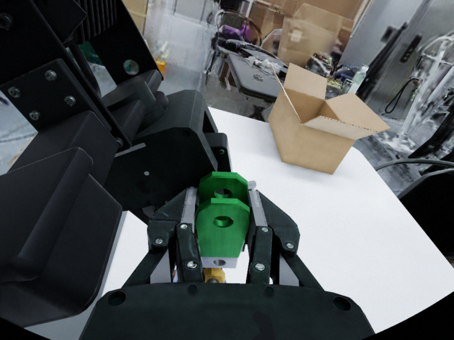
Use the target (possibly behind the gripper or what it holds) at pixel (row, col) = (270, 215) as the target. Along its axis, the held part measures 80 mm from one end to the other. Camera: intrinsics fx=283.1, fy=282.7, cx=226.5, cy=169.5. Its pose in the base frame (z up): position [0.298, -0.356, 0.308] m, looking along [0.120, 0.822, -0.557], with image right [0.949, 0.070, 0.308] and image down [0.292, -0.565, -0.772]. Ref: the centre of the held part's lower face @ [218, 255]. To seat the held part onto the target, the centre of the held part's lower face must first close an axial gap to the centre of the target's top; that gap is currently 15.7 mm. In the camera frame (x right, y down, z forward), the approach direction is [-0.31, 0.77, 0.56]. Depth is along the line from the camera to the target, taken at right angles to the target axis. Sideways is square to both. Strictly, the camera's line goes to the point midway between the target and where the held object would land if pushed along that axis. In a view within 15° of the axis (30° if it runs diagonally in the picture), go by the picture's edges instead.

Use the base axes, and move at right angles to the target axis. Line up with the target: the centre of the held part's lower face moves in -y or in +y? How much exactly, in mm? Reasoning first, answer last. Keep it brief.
Move right ≈ 3.1 mm, along [0.96, -0.28, 0.00]
Move away from the camera ≈ -0.9 mm, along [0.28, 0.96, 0.00]
y: 3.1 × -0.28 + -0.9 × 0.96 = -1.7 mm
Final answer: -y, 1.7 mm
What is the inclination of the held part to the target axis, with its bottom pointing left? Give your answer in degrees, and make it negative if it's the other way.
-10
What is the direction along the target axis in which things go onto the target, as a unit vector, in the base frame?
[0.00, 0.00, -1.00]
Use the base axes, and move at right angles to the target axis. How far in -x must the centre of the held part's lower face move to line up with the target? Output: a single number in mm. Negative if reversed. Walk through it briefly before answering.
Move right ≈ 3.1 mm, along [0.96, -0.28, 0.00]
Move away from the camera ≈ -0.9 mm, along [0.28, 0.96, 0.00]
x: 3.1 × 0.96 + -0.9 × 0.28 = 2.7 mm
Final answer: -2.7
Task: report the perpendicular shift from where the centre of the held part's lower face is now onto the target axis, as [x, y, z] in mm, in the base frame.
[2.7, -1.8, 0.0]
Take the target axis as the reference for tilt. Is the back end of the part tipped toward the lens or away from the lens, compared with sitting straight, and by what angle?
Toward the lens, 15°
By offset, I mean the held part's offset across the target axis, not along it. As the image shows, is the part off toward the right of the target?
No
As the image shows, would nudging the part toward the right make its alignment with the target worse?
No
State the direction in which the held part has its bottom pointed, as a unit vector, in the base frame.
[0.23, 0.20, -0.95]
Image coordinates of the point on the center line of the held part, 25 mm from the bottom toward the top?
[220, 238]
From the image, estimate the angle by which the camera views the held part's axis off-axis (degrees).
27 degrees
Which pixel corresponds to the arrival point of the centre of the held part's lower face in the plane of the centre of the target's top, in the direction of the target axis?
[212, 268]
